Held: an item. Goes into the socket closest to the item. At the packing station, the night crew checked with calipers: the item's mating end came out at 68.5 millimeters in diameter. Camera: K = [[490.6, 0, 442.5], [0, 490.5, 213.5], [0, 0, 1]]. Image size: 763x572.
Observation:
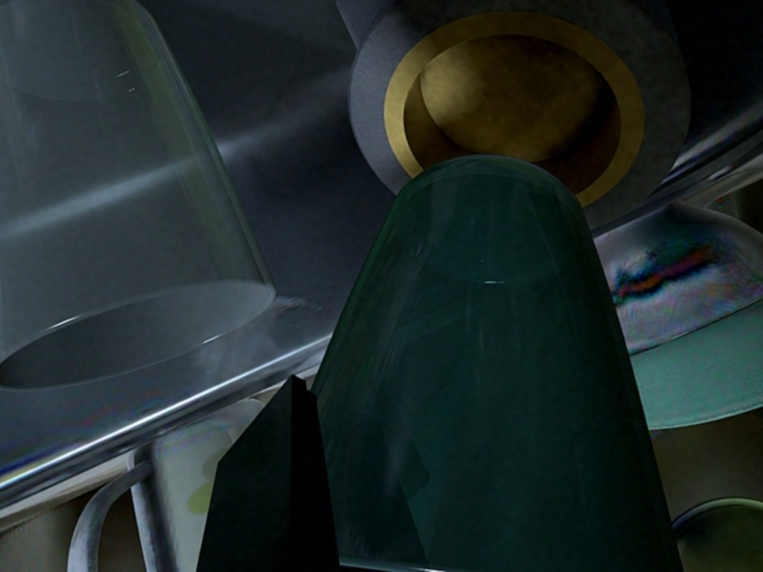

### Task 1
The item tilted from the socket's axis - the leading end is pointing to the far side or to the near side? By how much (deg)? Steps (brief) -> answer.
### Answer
Leading end at (486, 215)
50 mm back along its center line: (476, 365)
If it were straight, that would be at (463, 358)
The difference has a component of 5.9 px to the far side
At about 1.73 px/mm, that's 5.9 / 1.73 = 3.4 mm
Its rear end leans asin(3.4 / 50) = 4° that way, so its leading end points to the near side
So: Near side, 4°
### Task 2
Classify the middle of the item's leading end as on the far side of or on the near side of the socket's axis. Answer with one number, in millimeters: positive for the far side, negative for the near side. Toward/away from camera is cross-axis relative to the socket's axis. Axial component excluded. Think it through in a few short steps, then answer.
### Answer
Leading end at (486, 215), socket at (507, 135)
Gap along the axis ≈ 20.1 mm
Pushed straight in, it lands at (493, 173)
Its miss has a component of 39.1 px to the far side
Scale that way ≈ 2.27 px/mm
Offset = 39.1 / 2.27 = 17.2 mm
So: 17.2
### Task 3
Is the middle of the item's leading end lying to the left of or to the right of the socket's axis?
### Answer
Left
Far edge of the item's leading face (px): (479, 262)
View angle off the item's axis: 52°
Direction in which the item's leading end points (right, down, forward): [0.11, -0.78, 0.61]
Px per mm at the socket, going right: 3.1
